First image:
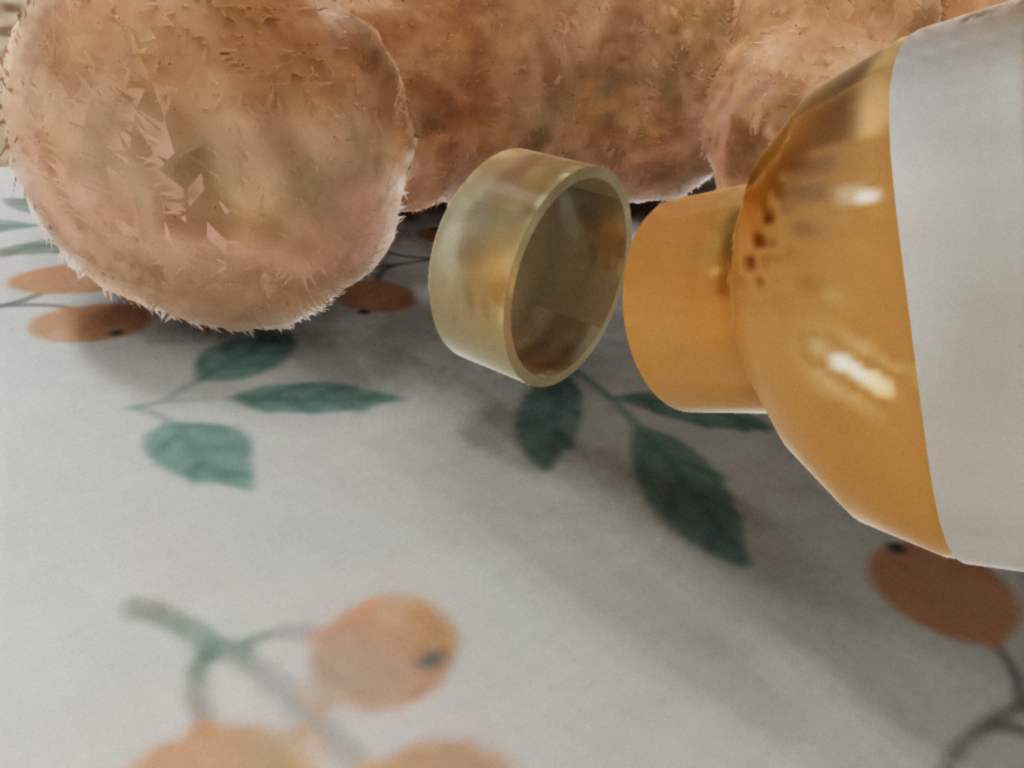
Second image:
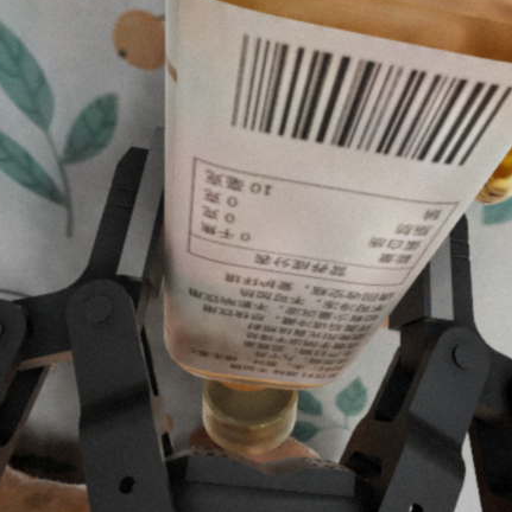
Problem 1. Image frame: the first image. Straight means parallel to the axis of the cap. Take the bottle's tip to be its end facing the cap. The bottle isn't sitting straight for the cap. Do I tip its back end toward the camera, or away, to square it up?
Away

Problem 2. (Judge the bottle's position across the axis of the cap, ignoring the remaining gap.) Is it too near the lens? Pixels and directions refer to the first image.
No

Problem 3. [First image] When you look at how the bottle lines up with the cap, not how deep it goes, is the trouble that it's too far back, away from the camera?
Yes

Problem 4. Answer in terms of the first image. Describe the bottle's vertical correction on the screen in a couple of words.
Move it down

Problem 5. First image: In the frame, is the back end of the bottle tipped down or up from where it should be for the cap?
up

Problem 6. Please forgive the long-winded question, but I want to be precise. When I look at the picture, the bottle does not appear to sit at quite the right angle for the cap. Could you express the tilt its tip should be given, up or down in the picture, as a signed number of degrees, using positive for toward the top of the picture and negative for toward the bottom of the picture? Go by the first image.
+19°

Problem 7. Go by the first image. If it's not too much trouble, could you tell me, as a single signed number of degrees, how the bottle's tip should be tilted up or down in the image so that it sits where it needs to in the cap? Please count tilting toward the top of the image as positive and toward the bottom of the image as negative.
+19°
